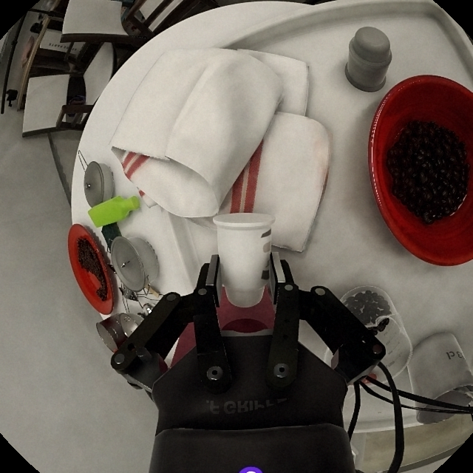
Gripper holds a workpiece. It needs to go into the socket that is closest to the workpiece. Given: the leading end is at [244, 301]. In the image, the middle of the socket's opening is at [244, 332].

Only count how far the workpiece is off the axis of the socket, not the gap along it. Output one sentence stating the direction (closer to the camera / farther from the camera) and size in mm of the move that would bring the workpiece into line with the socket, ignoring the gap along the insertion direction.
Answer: Move it 10.5 mm closer to the camera.

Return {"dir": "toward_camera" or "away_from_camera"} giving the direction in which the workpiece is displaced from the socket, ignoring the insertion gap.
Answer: {"dir": "away_from_camera"}

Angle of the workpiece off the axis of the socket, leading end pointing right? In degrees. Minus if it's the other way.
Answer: -1
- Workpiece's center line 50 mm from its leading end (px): [244, 244]
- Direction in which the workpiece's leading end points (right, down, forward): [0.02, 0.97, 0.25]
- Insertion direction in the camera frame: [0.04, 0.97, 0.25]
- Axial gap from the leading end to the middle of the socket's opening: 0.0266 m
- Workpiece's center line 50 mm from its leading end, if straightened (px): [242, 244]
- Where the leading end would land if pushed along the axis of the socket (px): [245, 325]
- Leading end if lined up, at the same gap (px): [244, 307]
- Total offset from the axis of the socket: 0.0106 m
